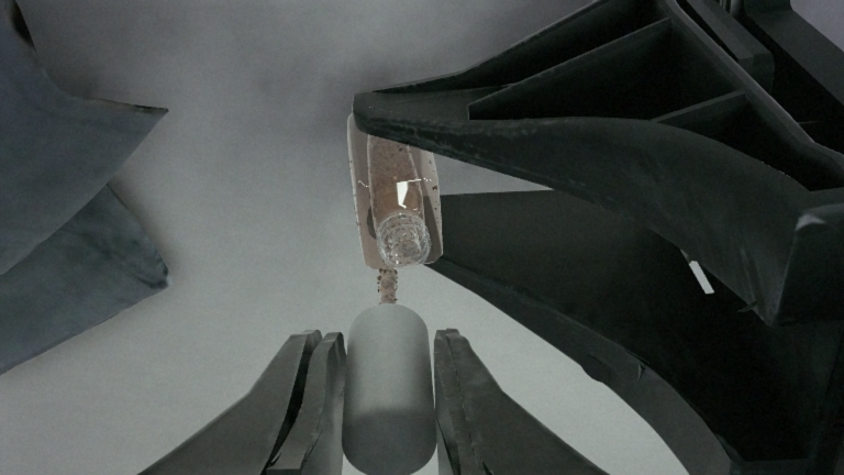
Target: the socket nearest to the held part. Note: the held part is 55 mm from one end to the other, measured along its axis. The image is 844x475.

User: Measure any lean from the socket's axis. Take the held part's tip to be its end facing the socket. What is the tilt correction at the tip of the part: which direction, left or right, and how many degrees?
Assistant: Left, 3.0°
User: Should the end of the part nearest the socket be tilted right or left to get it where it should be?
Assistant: left
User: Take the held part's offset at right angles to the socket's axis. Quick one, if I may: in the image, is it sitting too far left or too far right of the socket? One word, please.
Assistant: left
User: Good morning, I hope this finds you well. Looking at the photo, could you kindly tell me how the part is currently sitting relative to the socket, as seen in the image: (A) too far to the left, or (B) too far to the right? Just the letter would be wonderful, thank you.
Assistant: A
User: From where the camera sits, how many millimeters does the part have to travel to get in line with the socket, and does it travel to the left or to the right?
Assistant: 4.6 mm, to the right
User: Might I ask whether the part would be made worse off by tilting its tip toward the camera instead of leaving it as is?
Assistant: No
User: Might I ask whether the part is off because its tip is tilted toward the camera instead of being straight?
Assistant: No
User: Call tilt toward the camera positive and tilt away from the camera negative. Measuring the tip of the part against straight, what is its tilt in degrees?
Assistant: -7.7°
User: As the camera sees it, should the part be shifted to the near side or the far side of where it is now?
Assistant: the far side
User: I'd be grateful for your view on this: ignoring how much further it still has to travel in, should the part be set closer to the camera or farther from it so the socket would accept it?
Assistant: farther
